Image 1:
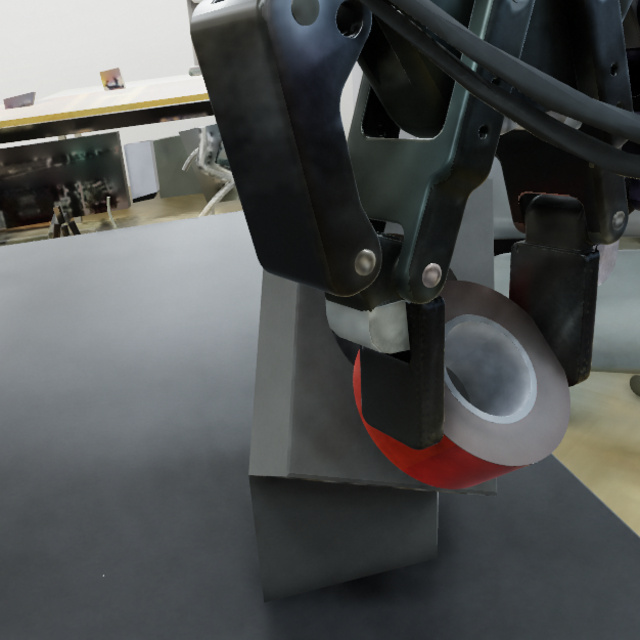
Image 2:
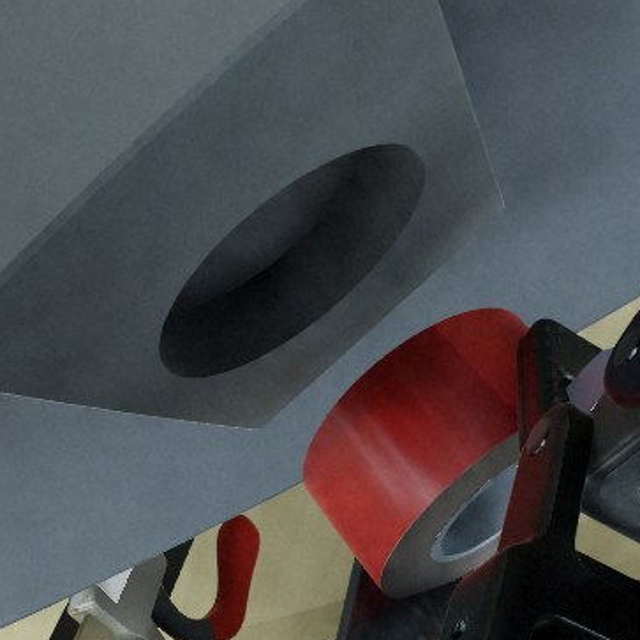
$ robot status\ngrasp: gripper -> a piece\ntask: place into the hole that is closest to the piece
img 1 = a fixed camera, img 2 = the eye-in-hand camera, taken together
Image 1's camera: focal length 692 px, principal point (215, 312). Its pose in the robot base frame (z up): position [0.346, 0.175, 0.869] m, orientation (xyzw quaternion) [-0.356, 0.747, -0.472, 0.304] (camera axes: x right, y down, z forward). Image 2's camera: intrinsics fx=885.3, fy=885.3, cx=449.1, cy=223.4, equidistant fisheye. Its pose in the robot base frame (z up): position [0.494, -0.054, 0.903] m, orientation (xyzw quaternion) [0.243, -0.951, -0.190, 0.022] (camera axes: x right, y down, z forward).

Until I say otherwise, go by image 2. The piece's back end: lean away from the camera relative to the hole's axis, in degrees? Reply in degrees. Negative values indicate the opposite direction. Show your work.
If it were straight, the piece would be seen about 81° from end-on
It's seen about 66° from end-on
Its back end leans 81 - 66 = 15° toward the camera, so its leading end points away from the camera
Answer: -15
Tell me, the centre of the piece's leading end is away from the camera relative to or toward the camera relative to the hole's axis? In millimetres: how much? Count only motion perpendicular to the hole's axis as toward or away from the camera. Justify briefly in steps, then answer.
Image 2: leading end at (418, 411), hole at (298, 268)
Image 1: leading end at (432, 399), hole at (399, 309)
Let g be the gap along the axis, d the offset away from image 2's camera, and s the offset to the right in image 2
s ≈ -0.3 mm
In image 2 it looks 34.7 mm out along the axis: 0.93 g + 0.36 d = 34.7
In image 1 it looks 27.4 mm across the axis (down is positive): 0.84 d + 0.54 s = 27.4
Solving: g = 24.6 mm, d = 32.8 mm
Answer: 32.8 mm away
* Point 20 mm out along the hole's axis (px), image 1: (435, 295)
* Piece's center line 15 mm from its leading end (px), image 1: (464, 380)
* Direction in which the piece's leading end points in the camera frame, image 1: [-0.32, 0.45, 0.84]
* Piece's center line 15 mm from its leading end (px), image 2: (467, 468)
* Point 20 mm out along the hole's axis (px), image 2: (378, 361)
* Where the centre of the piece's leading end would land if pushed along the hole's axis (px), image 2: (337, 316)
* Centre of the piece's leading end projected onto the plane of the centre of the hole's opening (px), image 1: (387, 406)
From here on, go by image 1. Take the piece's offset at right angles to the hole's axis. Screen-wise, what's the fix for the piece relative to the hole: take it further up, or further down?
Take it further up on the screen.
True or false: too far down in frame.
True
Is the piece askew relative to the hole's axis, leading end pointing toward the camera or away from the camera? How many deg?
6° toward
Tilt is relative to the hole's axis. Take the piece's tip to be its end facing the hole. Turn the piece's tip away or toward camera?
away
